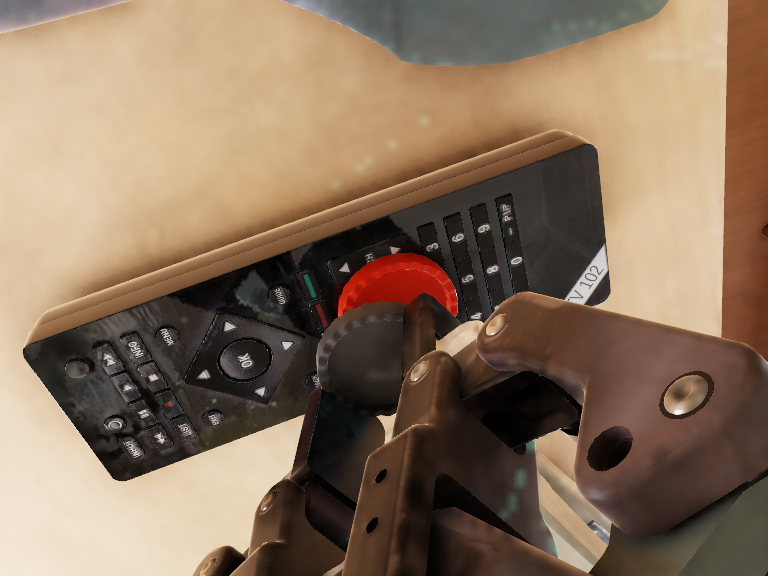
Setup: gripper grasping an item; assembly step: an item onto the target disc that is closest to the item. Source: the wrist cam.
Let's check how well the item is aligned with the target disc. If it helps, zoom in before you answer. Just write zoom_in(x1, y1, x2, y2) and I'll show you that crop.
zoom_in(170, 200, 520, 550)
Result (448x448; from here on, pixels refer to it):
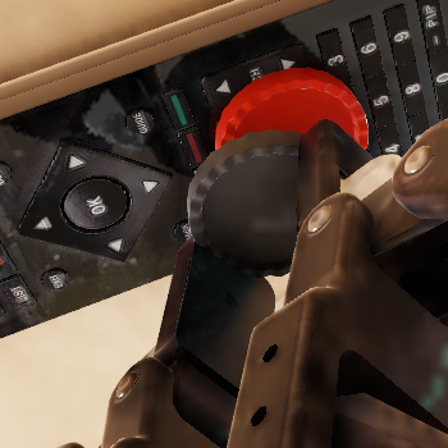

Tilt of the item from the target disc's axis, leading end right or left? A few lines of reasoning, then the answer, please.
Leading end at (268, 196)
10 mm back along its center line: (274, 227)
If it were straight, that would be at (280, 226)
The difference has a component of 6.2 px left
At about 5.18 px/mm, that's 6.2 / 5.18 = 1.2 mm
Its back end leans asin(1.2 / 10) = 7° that way, so its leading end points right
Answer: Right

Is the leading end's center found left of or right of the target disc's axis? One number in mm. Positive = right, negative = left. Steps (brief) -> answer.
Leading end at (268, 196), target disc at (295, 148)
Gap along the axis ≈ 11.4 mm
Pushed straight on, it lands at (256, 165)
Its miss has a component of 42.8 px left
Scale that way ≈ 4.69 px/mm
Offset = 42.8 / 4.69 = 9.1 mm
Answer: -9.1

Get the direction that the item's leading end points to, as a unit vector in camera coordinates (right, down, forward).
[-0.12, -0.53, 0.84]

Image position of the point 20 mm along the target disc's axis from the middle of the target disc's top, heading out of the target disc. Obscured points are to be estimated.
(322, 203)

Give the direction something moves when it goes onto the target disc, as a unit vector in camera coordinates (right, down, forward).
[-0.23, -0.50, 0.83]
